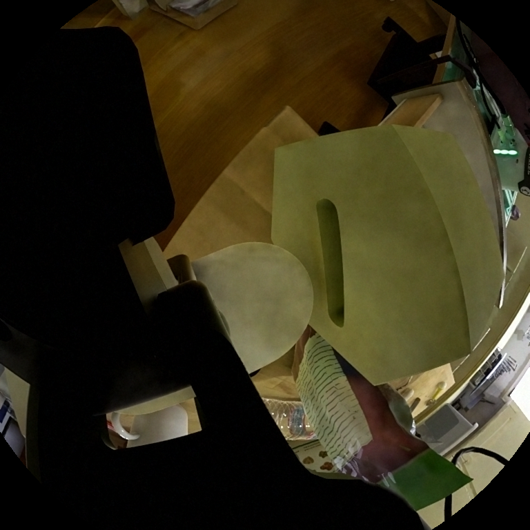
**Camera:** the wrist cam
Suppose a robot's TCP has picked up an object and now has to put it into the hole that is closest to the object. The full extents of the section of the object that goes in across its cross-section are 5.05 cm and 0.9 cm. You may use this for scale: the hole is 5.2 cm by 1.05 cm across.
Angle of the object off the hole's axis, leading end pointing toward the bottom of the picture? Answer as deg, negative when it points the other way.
-1
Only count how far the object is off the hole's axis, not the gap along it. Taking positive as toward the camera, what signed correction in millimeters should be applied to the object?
+11 mm
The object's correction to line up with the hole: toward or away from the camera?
Toward
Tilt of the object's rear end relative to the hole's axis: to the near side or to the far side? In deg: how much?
near side, 1 degree
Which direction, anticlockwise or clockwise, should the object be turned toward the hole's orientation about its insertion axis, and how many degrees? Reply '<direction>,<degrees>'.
clockwise,4
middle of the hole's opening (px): (333, 272)
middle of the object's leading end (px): (310, 284)
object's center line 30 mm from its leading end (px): (238, 320)
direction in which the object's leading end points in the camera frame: [0.88, -0.39, 0.29]
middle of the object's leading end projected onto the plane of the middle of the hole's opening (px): (320, 279)
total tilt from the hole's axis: 1 degree
